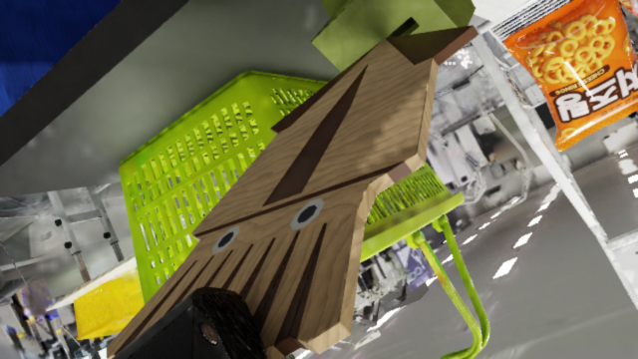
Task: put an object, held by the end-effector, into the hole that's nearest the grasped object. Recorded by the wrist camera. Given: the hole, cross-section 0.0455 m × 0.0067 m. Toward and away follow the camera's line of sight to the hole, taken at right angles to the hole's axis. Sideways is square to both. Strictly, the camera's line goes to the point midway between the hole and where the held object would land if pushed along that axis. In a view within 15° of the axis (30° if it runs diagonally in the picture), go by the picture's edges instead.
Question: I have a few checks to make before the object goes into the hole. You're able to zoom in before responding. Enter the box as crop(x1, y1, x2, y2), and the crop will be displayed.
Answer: crop(230, 0, 570, 340)
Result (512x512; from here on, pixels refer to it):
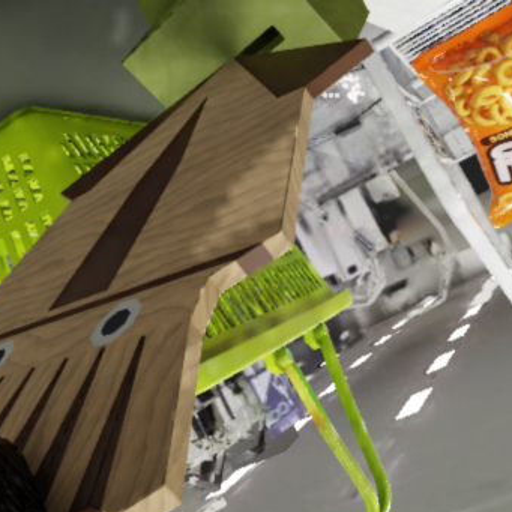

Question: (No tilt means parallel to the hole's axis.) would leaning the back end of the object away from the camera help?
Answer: no

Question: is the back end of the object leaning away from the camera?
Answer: yes

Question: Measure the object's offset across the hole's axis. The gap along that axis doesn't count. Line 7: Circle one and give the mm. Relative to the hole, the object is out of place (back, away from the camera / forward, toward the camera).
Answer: Forward, toward the camera, 4 mm

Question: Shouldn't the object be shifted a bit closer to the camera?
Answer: No

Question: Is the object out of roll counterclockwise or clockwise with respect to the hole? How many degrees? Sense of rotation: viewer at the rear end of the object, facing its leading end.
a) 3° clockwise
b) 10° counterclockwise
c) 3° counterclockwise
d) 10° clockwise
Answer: d

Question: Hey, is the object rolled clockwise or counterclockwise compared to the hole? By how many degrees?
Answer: 10° clockwise
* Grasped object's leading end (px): (236, 63)
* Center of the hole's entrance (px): (234, 69)
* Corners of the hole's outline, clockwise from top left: (188, 96), (272, 24), (285, 39), (200, 109)
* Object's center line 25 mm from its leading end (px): (213, 100)
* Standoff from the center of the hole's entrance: 2 mm
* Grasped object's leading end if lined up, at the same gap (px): (232, 72)
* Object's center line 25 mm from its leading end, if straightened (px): (213, 98)
